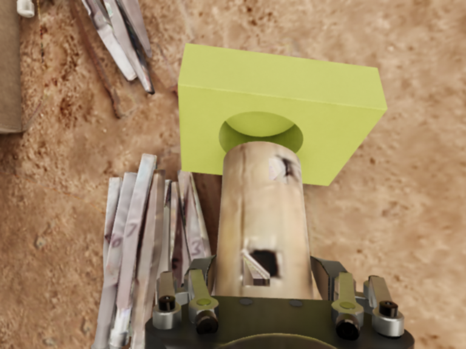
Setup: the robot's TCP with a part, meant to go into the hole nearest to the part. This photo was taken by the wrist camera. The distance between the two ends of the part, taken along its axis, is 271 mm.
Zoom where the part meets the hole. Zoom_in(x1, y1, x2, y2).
zoom_in(120, 30, 410, 320)
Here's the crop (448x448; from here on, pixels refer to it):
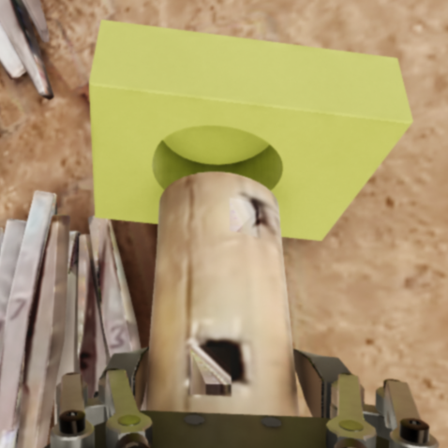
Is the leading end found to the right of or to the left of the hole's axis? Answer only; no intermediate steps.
Right
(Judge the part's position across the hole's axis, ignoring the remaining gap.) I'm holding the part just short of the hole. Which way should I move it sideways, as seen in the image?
Left.
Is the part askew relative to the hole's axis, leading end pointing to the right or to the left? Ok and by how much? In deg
1° left
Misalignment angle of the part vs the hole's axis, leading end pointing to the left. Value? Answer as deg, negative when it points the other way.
1
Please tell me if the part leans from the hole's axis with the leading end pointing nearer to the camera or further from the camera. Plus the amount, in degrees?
3° further
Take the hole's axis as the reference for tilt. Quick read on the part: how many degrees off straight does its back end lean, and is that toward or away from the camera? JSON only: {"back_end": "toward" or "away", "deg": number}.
{"back_end": "toward", "deg": 3}
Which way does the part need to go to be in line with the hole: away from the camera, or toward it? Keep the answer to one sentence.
It needs to go toward the camera.
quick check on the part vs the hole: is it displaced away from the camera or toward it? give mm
away from the camera, 26.4 mm
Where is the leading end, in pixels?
[215, 207]
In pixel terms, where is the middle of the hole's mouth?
[213, 171]
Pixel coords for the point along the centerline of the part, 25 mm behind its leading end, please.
[216, 248]
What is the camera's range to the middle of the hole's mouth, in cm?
25.0 cm
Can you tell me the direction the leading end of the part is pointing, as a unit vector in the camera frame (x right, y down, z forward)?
[0.04, -0.83, 0.55]
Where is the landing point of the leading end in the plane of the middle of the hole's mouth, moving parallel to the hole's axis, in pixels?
[216, 200]
